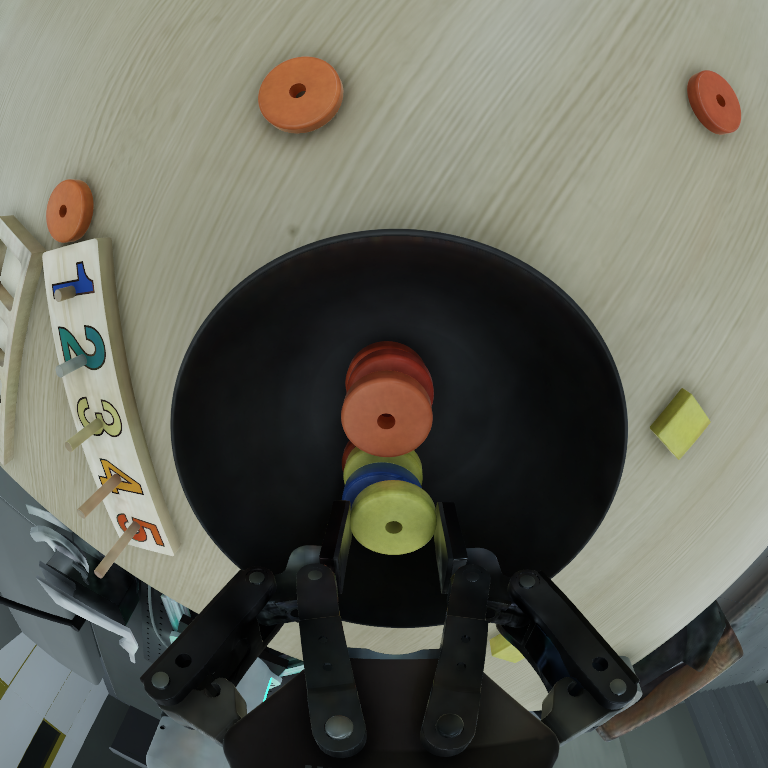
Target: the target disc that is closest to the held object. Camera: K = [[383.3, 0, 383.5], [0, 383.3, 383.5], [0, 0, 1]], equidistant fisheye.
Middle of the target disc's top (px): (382, 507)
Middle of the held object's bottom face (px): (393, 511)
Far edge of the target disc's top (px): (380, 536)
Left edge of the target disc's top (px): (341, 503)
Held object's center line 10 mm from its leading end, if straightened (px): (392, 527)
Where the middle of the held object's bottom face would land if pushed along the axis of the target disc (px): (393, 504)
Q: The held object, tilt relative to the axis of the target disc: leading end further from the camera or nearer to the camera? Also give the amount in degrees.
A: 1° further
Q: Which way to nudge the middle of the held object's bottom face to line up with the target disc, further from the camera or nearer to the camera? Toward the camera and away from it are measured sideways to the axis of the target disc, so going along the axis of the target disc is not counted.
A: Further
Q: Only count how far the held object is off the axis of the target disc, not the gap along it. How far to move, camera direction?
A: 1.8 mm away from the camera.
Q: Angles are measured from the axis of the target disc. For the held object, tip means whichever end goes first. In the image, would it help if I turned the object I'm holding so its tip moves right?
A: Yes
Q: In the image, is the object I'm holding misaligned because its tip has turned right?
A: No
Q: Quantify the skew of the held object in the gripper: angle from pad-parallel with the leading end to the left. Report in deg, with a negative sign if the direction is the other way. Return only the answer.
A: 0
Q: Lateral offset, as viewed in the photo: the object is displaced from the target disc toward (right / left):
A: Right
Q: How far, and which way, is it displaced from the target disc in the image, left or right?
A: 5.3 mm right
